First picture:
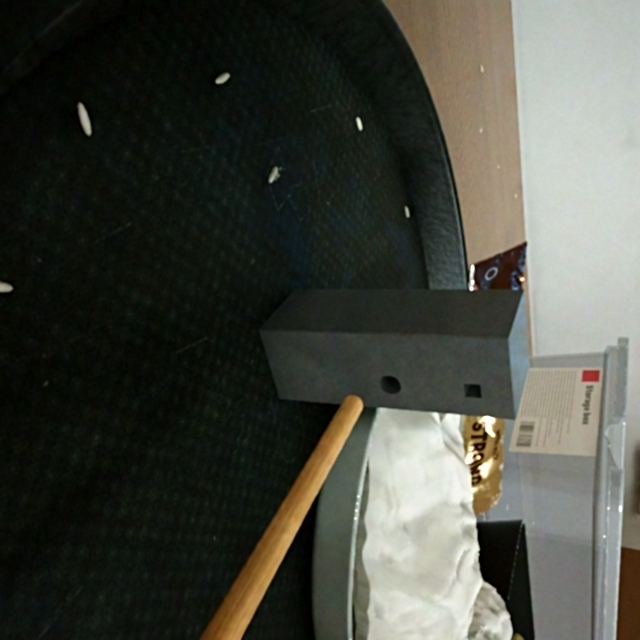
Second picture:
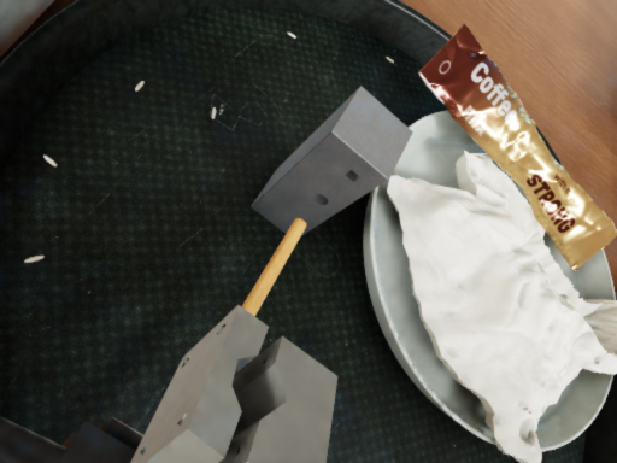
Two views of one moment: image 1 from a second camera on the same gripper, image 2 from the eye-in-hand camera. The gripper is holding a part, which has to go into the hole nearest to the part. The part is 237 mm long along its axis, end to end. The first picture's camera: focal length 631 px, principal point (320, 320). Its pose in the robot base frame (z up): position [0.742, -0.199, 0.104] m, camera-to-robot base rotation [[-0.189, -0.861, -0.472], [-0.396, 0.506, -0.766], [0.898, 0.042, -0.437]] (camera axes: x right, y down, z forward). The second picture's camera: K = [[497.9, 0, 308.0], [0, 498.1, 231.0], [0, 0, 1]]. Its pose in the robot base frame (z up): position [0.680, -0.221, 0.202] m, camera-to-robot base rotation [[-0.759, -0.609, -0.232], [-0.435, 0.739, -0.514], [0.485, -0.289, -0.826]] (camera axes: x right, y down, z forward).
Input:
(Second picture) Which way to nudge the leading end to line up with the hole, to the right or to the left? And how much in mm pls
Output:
2.1 mm right
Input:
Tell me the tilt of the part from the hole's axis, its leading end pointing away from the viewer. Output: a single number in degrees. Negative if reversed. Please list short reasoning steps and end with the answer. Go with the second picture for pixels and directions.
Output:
Leading end at (301, 221)
30 mm back along its center line: (266, 281)
If it were straight, that would be at (265, 280)
The difference has a component of 0.1 px toward the viewer
At about 1.09 px/mm, that's 0.1 / 1.09 = 0.1 mm
Its back end leans asin(0.1 / 30) = 0° that way
=> 0
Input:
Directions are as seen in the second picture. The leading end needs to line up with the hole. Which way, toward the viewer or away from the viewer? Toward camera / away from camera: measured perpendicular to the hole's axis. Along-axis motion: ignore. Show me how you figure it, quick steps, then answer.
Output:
The second picture: leading end at (301, 221), hole at (320, 199)
The first picture: leading end at (354, 401), hole at (390, 384)
Let g be the gap along the axis, d the offset away from the second picture's camera, and s the offset to the right in the second picture
s ≈ -2.1 mm
In the second picture it looks 11.5 mm out along the axis: 0.82 g + 0.57 d = 11.5
In the first picture it looks -6.5 mm across the axis (right is positive): -0.71 d + 0.7 s = -6.5
Solving: g = 9.1 mm, d = 7.1 mm
=> toward
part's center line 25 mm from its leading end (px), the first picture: (319, 462)
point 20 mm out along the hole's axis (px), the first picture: (366, 429)
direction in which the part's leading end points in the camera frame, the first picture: [0.39, -0.51, 0.76]
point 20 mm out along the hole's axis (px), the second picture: (298, 236)
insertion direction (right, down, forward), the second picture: [0.44, -0.74, 0.51]
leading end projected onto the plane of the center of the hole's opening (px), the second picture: (311, 205)
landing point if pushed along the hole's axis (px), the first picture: (366, 382)
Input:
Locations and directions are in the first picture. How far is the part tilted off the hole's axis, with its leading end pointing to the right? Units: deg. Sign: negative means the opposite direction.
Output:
-1
